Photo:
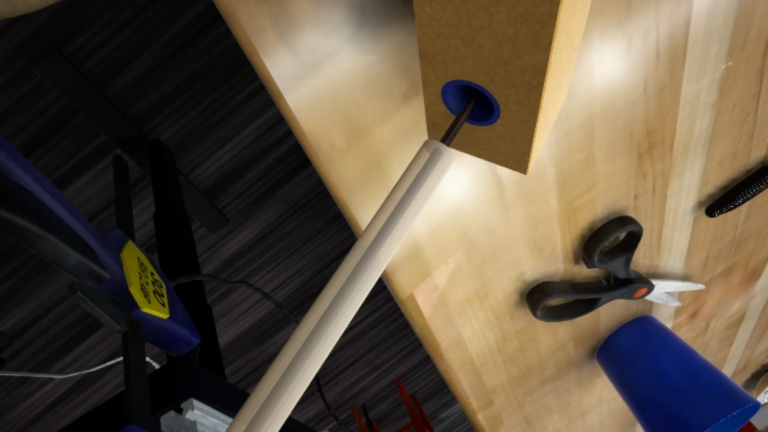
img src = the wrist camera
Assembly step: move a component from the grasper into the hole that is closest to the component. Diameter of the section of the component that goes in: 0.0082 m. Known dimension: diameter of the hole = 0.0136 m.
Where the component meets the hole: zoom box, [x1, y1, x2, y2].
[370, 0, 580, 210]
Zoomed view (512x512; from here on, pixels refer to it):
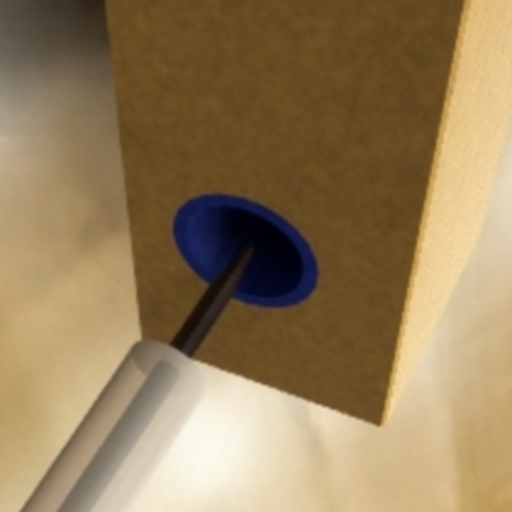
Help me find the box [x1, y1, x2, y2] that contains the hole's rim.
[186, 205, 303, 297]
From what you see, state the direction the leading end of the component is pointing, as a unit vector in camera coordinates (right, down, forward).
[0.53, -0.78, 0.31]
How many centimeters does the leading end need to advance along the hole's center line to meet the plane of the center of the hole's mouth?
0.6 cm
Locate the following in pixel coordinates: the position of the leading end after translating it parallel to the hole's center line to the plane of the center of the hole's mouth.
(275, 203)
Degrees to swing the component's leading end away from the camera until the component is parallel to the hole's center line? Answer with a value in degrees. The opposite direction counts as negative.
2.1
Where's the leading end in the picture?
(250, 247)
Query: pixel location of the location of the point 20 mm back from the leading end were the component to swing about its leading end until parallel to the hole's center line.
(159, 404)
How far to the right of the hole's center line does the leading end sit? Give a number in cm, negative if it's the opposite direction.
0.0
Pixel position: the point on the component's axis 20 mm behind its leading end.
(146, 401)
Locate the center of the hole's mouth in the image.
(244, 253)
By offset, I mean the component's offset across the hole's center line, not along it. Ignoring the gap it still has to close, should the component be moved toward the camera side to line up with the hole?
No
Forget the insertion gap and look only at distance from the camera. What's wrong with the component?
Too close to the camera.
